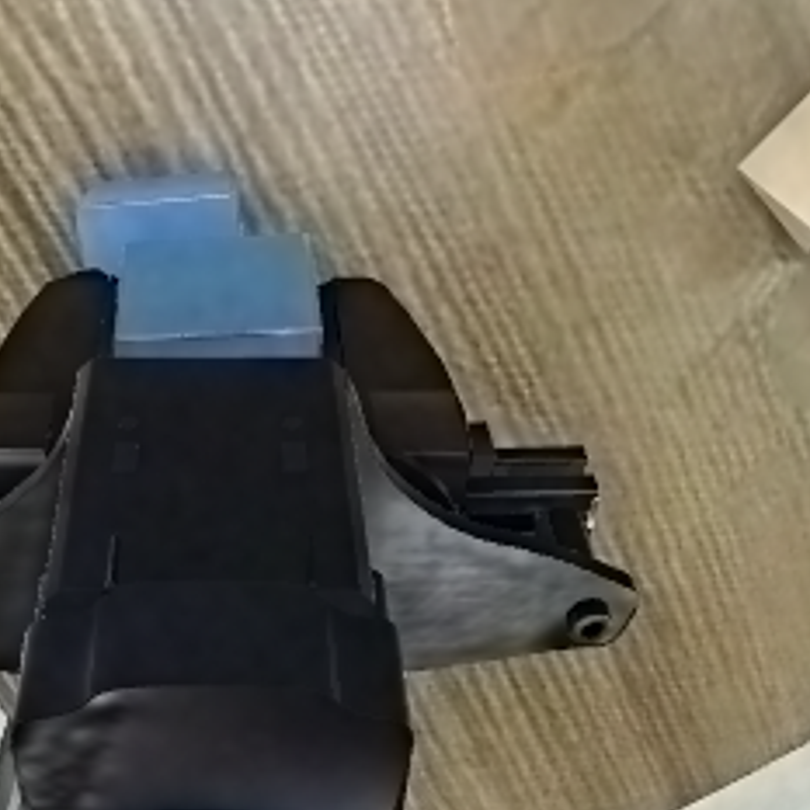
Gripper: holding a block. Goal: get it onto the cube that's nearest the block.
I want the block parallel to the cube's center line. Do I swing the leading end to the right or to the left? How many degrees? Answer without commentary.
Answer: 0 degrees
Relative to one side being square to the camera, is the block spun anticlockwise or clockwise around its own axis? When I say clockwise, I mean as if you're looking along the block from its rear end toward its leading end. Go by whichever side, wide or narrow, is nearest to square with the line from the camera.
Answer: Anticlockwise
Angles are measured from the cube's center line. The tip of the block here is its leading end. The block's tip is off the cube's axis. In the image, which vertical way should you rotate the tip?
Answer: Down
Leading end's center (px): [220, 314]
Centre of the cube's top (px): [163, 280]
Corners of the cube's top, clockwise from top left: [73, 204], [237, 189], [252, 354], [92, 368]
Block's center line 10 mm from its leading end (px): [220, 346]
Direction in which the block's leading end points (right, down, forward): [-0.01, -0.51, 0.86]
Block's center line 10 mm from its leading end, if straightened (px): [220, 329]
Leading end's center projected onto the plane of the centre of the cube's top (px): [221, 283]
